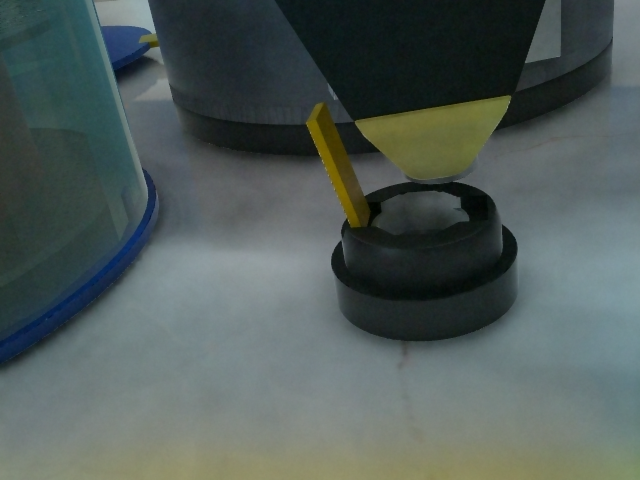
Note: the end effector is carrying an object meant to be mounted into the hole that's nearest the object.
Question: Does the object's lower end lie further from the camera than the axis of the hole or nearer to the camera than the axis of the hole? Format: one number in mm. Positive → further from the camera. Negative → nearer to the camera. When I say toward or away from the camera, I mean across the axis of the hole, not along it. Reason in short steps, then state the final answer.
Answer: Leading end at (439, 167), hole at (425, 210)
Gap along the axis ≈ 5.4 mm
Pushed straight in, it lands at (441, 184)
Its miss has a component of 24.2 px further from the camera
Scale that way ≈ 1.53 px/mm
Offset = 24.2 / 1.53 = 15.8 mm
Answer: 15.8
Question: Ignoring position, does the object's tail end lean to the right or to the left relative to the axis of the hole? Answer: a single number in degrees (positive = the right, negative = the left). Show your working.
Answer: Leading end at (439, 167)
10 mm back along its center line: (436, 135)
If it were straight, that would be at (437, 135)
The difference has a component of 1.1 px to the left
At about 3.61 px/mm, that's 1.1 / 3.61 = 0.3 mm
Its tail end leans asin(0.3 / 10) = 2° that way, so its leading end points to the right
Answer: -2
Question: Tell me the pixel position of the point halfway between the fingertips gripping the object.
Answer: (434, 160)
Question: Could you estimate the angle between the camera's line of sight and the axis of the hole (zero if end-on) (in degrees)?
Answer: 63°
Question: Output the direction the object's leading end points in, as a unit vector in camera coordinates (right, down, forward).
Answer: [0.18, 0.86, 0.47]
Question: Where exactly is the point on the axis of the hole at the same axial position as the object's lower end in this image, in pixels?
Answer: (423, 192)
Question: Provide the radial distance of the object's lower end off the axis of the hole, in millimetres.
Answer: 16.6 mm
